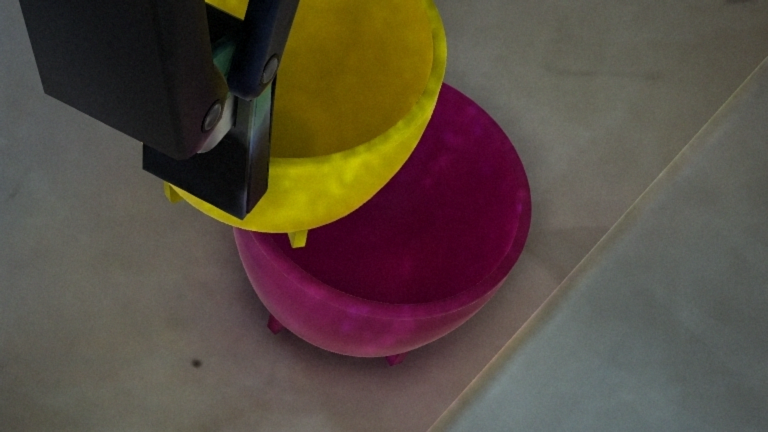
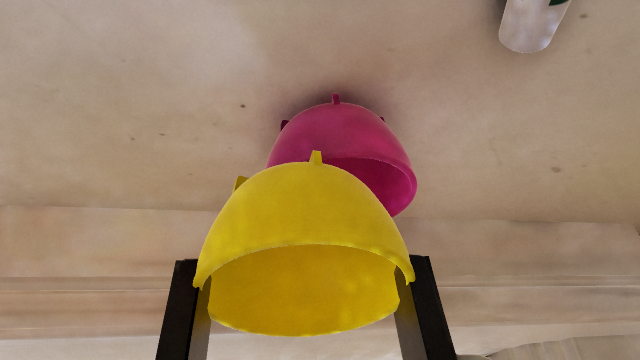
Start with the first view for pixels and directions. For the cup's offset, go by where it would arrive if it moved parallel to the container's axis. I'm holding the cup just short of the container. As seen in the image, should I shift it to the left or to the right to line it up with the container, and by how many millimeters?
To the right, 23 mm
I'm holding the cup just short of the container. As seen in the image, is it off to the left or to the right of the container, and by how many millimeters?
To the left, 23 mm
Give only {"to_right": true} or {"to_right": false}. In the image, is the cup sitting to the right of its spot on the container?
{"to_right": false}
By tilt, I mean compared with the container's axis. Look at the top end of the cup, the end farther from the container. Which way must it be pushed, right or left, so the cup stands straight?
Right
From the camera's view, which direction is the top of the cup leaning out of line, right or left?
Left
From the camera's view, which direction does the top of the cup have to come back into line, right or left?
Right
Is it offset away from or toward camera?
Toward
